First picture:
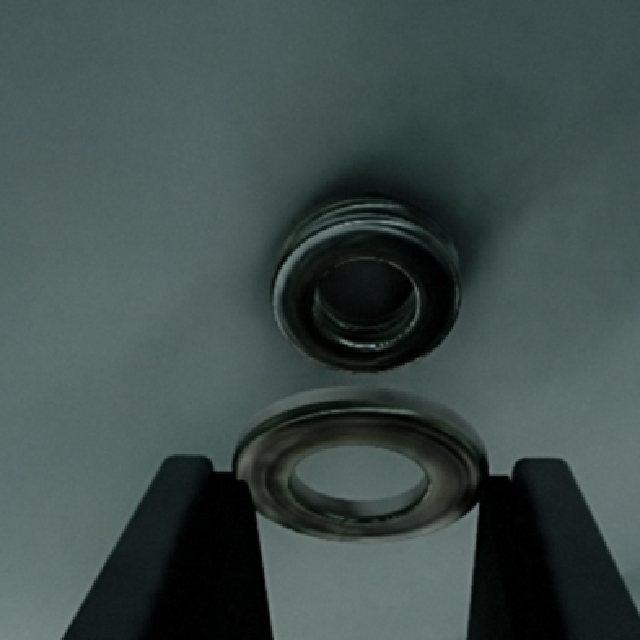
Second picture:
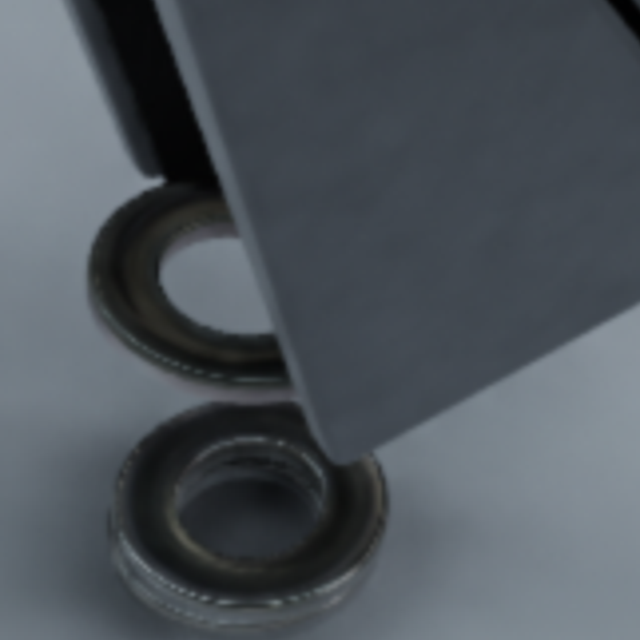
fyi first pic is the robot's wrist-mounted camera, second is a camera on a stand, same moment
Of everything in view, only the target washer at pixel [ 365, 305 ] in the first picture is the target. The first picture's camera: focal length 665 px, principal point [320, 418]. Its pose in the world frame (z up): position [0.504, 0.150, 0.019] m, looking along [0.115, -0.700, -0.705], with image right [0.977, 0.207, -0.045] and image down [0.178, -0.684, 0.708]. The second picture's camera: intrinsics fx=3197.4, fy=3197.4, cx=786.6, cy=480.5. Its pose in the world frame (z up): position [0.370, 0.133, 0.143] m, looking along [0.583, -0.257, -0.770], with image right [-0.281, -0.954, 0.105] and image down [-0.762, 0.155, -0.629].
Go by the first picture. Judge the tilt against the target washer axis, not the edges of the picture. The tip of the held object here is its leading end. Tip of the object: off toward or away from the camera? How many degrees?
Toward, 7.3°
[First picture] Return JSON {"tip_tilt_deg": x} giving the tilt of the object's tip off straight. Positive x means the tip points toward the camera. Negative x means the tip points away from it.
{"tip_tilt_deg": 7.3}
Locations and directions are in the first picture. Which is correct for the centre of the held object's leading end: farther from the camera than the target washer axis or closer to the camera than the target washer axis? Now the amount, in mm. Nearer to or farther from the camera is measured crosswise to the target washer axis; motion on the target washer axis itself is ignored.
0.7 mm closer
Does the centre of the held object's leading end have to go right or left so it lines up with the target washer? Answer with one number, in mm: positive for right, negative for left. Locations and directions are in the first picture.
0.5
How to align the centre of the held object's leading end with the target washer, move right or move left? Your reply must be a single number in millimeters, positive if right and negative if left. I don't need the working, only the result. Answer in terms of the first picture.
0.5
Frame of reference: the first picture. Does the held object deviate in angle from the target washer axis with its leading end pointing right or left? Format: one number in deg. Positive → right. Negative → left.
1.0
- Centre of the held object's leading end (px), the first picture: [359, 465]
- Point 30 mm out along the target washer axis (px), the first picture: [366, 552]
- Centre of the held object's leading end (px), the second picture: [237, 295]
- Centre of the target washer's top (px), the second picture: [251, 497]
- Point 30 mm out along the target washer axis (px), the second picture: [240, 207]
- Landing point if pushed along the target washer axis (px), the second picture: [245, 506]
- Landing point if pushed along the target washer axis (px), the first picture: [360, 299]
